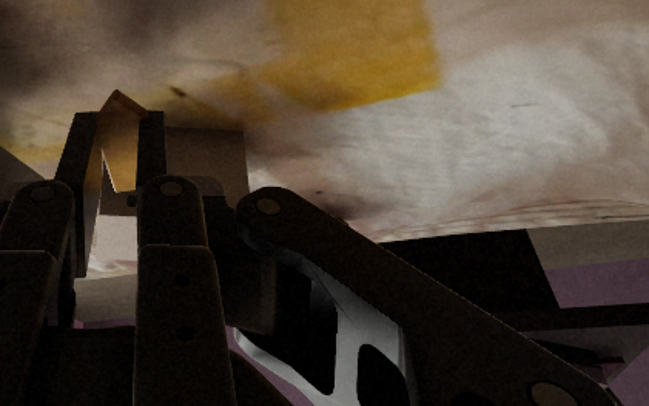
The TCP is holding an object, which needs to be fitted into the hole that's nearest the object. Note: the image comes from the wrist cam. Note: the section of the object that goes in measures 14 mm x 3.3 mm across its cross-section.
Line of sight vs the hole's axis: 22°
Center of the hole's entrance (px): (147, 201)
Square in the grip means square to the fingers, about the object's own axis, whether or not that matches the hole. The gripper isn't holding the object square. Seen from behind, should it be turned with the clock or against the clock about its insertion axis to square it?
It should be turned with the clock.
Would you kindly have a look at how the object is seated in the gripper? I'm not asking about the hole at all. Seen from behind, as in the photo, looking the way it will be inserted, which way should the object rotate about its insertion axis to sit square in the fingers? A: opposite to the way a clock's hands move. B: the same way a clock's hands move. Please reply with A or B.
B
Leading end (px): (133, 185)
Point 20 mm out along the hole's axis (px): (152, 177)
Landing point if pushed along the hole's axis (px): (130, 201)
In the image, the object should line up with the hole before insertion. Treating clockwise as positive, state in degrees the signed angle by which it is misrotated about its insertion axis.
-7°
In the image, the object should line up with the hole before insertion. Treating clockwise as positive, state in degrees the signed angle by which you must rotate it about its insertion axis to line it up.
+7°
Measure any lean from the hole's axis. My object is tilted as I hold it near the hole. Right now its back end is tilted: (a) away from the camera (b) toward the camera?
b
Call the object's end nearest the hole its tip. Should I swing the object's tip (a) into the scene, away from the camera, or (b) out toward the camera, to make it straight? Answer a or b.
b
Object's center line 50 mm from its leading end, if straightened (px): (145, 112)
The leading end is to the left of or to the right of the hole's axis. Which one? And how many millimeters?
Left, 5.8 mm
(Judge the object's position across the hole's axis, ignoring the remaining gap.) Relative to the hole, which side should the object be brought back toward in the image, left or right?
Right
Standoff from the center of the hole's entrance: 13.4 mm
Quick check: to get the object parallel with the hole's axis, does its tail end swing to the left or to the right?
Right
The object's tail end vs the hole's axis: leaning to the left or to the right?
Left
